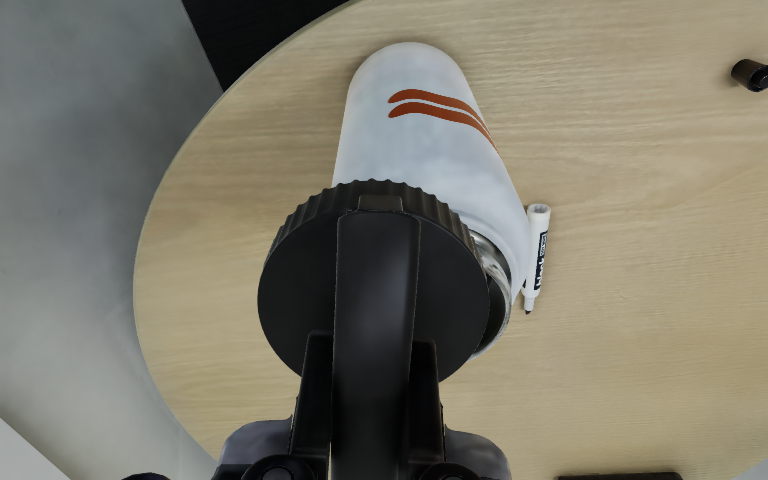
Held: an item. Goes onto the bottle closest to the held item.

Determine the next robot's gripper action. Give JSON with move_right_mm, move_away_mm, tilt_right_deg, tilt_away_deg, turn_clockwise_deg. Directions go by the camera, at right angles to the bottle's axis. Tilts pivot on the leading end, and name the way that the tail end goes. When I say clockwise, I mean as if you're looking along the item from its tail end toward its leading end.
{"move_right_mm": 19.5, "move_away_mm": 27.8, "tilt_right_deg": 0, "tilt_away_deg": 8, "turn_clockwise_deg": 0}

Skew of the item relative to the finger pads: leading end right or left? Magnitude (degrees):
0°

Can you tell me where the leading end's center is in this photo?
(374, 277)

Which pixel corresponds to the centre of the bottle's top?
(433, 317)

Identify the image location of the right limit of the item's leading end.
(481, 271)

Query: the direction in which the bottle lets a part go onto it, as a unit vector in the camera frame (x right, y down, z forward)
[0.00, -0.56, 0.83]

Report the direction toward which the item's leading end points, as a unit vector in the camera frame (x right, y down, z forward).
[0.01, -0.44, 0.90]

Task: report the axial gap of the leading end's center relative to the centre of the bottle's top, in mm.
9.4 mm

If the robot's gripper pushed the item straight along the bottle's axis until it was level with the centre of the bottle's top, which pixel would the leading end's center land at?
(375, 260)

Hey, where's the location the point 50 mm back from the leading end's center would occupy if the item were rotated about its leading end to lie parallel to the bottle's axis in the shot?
(372, 403)
